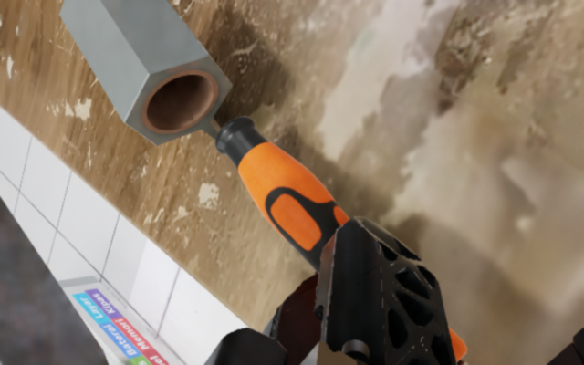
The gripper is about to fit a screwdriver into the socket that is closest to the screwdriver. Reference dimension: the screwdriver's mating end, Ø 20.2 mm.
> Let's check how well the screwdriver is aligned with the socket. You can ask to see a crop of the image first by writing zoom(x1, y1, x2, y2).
zoom(120, 0, 440, 320)
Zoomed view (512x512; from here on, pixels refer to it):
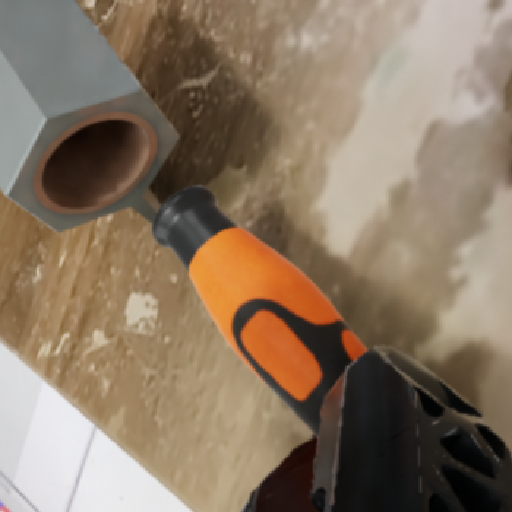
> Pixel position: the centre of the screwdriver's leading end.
(178, 210)
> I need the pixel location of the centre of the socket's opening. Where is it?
(97, 165)
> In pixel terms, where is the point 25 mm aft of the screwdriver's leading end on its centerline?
(250, 290)
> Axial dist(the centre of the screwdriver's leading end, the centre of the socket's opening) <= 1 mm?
No
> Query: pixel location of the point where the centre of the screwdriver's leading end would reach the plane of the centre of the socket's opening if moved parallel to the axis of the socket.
(162, 187)
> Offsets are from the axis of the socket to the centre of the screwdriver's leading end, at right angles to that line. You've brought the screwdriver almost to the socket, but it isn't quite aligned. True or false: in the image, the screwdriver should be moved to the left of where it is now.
True
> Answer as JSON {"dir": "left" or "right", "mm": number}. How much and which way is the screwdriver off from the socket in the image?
{"dir": "right", "mm": 8.3}
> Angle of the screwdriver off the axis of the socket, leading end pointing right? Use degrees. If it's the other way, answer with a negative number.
-5
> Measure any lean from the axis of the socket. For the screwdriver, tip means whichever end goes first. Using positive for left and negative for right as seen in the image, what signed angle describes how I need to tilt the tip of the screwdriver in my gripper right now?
-5°
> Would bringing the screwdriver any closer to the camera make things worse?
No
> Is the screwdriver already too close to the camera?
No
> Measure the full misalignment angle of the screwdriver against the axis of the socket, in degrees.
5
